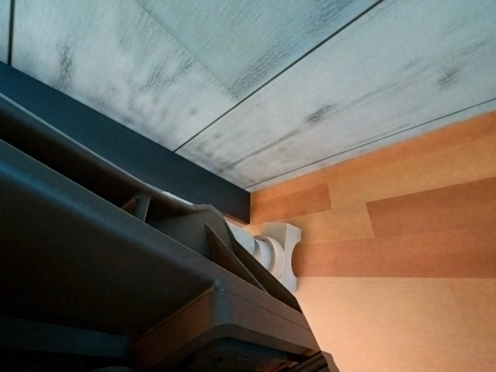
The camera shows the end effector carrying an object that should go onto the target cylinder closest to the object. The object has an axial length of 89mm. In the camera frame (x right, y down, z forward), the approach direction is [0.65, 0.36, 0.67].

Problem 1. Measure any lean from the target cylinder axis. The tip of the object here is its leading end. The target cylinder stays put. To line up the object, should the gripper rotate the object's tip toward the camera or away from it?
Rotate the tip 15° toward the camera.
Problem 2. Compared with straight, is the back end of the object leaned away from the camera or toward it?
Toward the camera
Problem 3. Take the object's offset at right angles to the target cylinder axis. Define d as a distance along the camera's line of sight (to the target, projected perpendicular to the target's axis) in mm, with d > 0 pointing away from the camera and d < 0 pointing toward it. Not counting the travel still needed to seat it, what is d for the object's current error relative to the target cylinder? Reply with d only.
5.9
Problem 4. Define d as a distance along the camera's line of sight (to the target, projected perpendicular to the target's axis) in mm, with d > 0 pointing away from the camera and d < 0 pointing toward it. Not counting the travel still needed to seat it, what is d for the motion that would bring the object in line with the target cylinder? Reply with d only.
-5.9
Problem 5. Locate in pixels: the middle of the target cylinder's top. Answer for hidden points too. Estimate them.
[247, 255]
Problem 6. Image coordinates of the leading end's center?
[239, 246]
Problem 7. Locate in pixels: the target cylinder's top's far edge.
[235, 252]
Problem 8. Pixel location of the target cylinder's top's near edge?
[260, 258]
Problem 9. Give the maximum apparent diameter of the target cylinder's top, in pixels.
36
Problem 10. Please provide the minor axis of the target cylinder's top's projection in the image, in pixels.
25
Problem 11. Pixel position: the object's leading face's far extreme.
[225, 243]
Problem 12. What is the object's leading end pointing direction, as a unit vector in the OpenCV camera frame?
[0.43, 0.40, 0.81]
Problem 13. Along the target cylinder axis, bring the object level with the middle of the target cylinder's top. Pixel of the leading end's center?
[243, 247]
